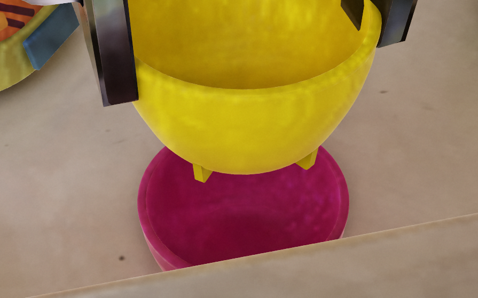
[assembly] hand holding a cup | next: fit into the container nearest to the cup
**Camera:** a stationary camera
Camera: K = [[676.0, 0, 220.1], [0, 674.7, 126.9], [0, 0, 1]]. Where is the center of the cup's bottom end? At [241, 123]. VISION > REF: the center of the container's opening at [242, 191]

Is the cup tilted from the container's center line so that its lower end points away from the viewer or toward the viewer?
Toward
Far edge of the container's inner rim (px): [241, 122]
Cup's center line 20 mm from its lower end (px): [242, 59]
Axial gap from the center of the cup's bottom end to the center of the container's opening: 27.0 mm
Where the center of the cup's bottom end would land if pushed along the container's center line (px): [242, 191]
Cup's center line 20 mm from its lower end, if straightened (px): [241, 61]
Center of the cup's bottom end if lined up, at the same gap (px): [241, 122]
